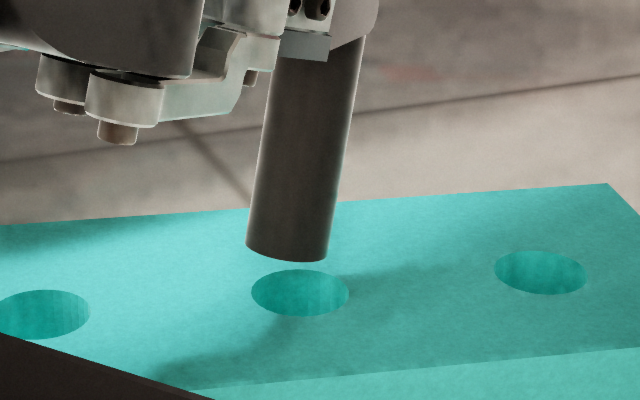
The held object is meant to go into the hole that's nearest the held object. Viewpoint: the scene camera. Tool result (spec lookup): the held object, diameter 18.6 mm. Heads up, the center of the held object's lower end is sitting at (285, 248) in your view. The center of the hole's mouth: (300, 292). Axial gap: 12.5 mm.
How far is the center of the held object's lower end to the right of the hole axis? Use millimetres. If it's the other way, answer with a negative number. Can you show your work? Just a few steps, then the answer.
Lower end at (285, 248), hole at (300, 292)
Gap along the axis ≈ 12.5 mm
Pushed straight in, it lands at (284, 297)
Its miss has a component of 14.9 px to the left
Scale that way ≈ 4.39 px/mm
Offset = 14.9 / 4.39 = 3.4 mm
So: -3.4
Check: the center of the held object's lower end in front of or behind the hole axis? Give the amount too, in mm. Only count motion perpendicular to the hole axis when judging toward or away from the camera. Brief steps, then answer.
Lower end at (285, 248), hole at (300, 292)
Gap along the axis ≈ 12.5 mm
Pushed straight in, it lands at (284, 297)
Its miss has a component of 6.1 px toward the viewer
Scale that way ≈ 2.12 px/mm
Offset = 6.1 / 2.12 = 2.9 mm
So: 2.9 mm in front
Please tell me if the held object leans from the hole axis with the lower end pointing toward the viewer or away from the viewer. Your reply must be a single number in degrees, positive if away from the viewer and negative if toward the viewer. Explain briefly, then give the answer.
If it were straight, the held object would be seen about 63° from end-on
It's seen about 73° from end-on
Its top leans 73 - 63 = 10° away from the viewer, so its lower end points toward the viewer
So: -10
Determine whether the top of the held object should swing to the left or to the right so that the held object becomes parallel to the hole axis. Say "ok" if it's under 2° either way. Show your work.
Lower end at (285, 248)
30 mm back along its center line: (307, 118)
If it were straight, that would be at (288, 123)
The difference has a component of 19.3 px to the right
At about 4.64 px/mm, that's 19.3 / 4.64 = 4.2 mm
Its top leans asin(4.2 / 30) = 8° that way, so its lower end points to the left
So: left
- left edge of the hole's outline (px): (250, 291)
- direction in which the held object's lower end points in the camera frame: [-0.16, 0.95, 0.25]
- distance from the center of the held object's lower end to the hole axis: 4.5 mm
